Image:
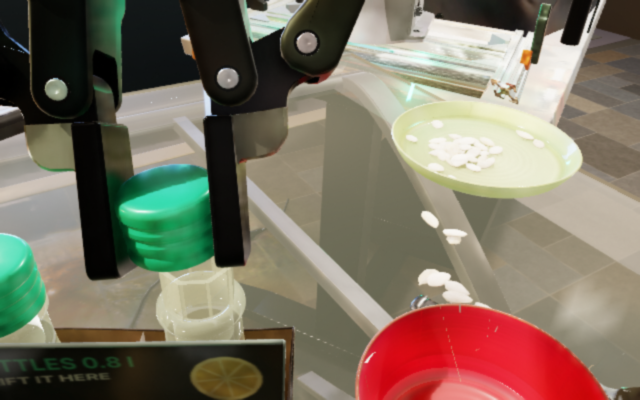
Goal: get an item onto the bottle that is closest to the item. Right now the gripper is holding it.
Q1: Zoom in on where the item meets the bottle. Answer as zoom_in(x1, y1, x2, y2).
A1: zoom_in(100, 120, 300, 320)
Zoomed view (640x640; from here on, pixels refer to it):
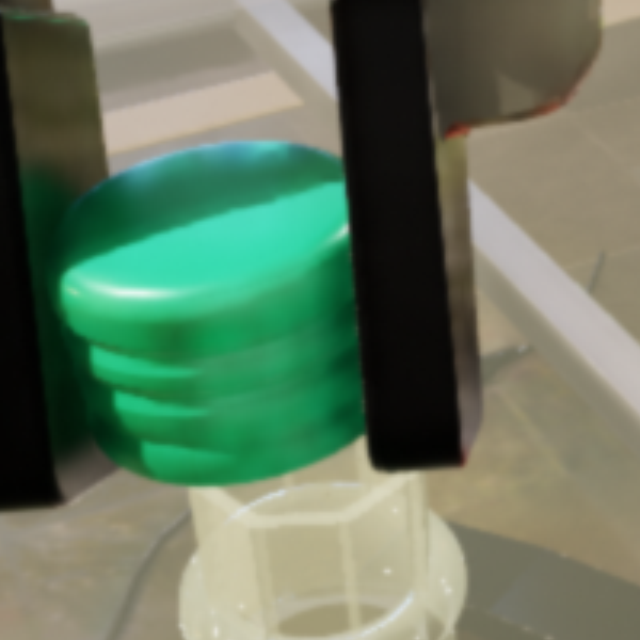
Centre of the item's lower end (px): (253, 393)
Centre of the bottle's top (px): (307, 448)
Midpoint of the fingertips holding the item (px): (249, 453)
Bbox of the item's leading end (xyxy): [92, 307, 410, 494]
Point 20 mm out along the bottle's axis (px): (284, 253)
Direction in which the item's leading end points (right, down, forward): [0.06, 0.85, 0.52]
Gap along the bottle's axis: 6.8 mm
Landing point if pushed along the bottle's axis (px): (262, 456)
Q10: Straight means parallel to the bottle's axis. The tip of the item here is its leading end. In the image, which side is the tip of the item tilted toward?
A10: Right
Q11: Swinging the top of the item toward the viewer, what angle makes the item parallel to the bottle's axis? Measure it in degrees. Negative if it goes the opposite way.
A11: 4
